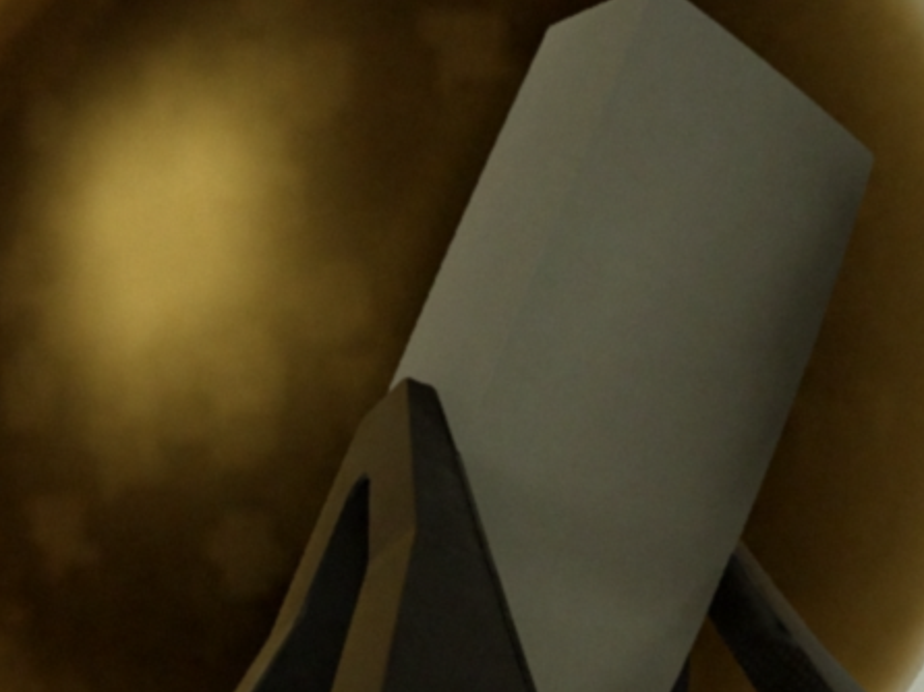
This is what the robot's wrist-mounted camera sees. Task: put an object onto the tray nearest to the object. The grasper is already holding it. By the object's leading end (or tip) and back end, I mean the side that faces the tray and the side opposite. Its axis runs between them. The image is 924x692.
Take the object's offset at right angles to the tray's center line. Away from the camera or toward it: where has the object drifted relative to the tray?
Away from it
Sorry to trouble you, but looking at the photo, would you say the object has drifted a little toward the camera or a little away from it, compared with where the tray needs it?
away
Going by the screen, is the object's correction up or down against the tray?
The correction is down on the screen.
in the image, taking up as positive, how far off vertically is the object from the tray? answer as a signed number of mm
+4.2 mm
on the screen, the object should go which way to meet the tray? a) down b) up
a
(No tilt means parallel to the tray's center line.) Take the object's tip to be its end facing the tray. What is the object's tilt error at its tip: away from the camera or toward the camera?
The tip is off by 6° toward the camera.
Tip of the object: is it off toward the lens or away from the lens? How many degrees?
Toward the lens, 6°
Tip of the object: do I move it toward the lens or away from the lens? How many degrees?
Away from the lens, 6°
